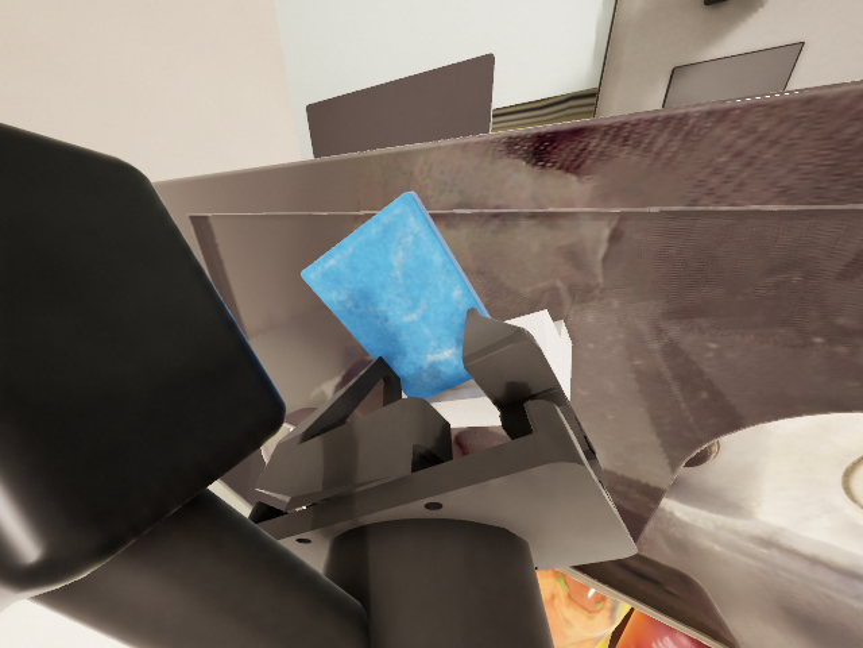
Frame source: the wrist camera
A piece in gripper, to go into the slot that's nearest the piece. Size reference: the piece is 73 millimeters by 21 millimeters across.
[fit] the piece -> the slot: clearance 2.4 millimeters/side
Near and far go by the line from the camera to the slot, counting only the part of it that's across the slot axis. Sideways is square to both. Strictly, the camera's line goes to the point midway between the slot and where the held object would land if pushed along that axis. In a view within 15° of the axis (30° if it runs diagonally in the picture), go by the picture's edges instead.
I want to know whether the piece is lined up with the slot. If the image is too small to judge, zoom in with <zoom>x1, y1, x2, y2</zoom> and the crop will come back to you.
<zoom>250, 150, 570, 470</zoom>
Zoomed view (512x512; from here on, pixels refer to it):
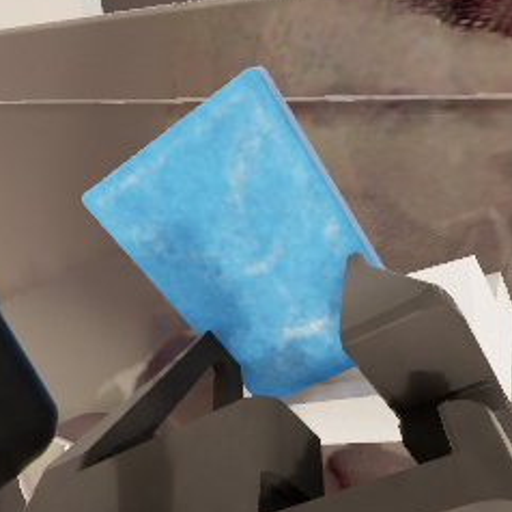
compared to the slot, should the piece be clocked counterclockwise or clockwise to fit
clockwise
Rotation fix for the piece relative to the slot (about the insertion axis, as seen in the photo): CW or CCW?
CW
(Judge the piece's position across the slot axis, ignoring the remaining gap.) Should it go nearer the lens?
No
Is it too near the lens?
Yes
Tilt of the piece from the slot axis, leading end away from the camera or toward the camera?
Toward
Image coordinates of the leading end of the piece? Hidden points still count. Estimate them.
(335, 360)
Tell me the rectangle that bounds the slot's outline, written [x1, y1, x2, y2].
[256, 318, 423, 394]
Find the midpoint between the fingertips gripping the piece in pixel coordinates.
(288, 300)
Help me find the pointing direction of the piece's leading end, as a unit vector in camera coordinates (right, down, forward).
[0.54, 0.76, 0.36]
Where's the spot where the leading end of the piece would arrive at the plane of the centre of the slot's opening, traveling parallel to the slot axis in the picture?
(336, 362)
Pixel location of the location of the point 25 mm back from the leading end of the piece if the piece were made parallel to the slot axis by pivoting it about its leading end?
(303, 321)
